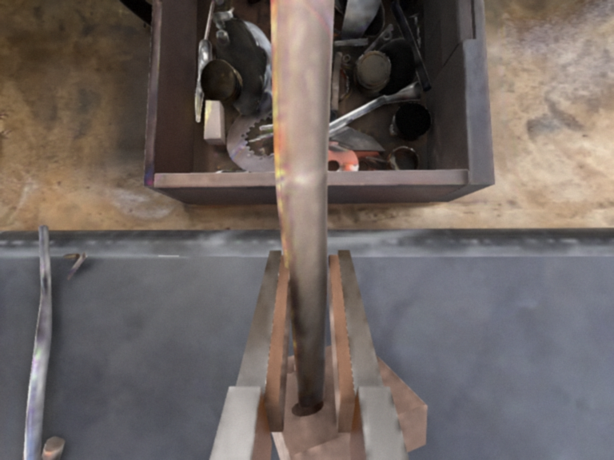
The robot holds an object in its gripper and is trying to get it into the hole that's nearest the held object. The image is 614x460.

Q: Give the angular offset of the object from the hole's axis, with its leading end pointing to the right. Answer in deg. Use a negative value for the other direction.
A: -1

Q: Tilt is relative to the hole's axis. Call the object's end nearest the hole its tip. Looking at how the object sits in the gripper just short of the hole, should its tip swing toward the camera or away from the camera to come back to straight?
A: Its tip should swing 11° toward the camera.

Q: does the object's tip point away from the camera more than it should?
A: yes

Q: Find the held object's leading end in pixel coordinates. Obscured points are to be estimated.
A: (311, 401)

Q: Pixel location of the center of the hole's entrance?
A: (307, 407)

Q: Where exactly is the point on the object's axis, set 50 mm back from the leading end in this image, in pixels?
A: (309, 296)

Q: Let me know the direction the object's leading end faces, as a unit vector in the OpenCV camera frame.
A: [0.02, 0.92, 0.40]

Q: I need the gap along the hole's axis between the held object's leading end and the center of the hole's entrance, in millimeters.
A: 2.8 mm

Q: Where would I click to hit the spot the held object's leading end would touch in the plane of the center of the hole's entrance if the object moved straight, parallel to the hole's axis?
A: (311, 407)

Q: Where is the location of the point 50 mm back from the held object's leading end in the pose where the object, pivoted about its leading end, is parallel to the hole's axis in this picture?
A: (305, 283)
